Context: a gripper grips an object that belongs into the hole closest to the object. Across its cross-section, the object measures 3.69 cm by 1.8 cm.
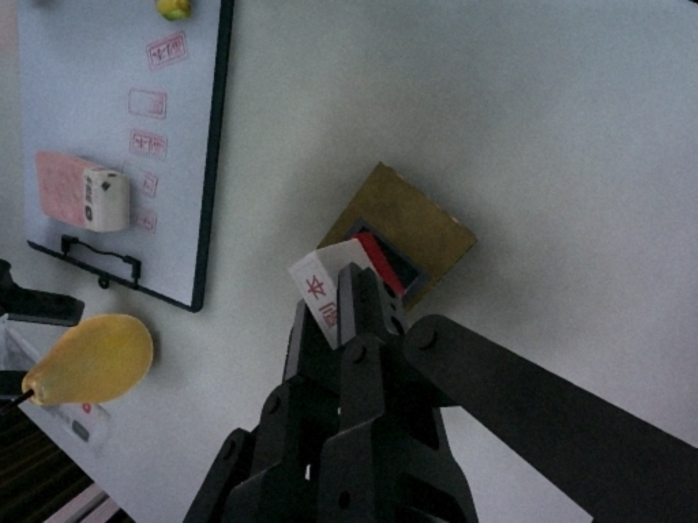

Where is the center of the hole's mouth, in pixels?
(379, 265)

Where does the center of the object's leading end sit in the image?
(373, 269)

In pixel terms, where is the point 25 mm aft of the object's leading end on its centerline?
(358, 279)

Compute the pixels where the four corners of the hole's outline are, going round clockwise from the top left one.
(363, 225), (422, 275), (394, 304), (339, 256)

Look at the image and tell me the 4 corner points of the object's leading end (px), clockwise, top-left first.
(343, 248), (370, 231), (406, 292), (377, 307)

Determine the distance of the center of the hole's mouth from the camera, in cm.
17.7 cm

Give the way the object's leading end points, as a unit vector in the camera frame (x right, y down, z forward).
[0.34, -0.14, 0.93]

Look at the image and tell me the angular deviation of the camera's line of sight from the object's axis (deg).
18

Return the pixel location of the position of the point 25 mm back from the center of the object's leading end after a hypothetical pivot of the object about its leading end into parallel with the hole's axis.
(359, 280)

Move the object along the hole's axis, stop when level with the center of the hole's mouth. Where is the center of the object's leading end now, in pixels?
(378, 265)

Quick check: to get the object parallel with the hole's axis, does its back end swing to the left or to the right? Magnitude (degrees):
1 degree right

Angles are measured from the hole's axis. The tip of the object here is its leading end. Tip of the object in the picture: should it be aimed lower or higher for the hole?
higher

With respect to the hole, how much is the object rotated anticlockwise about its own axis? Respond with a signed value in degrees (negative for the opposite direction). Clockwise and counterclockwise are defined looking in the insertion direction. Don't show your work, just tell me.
-19

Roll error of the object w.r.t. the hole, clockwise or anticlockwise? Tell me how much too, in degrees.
19 degrees clockwise
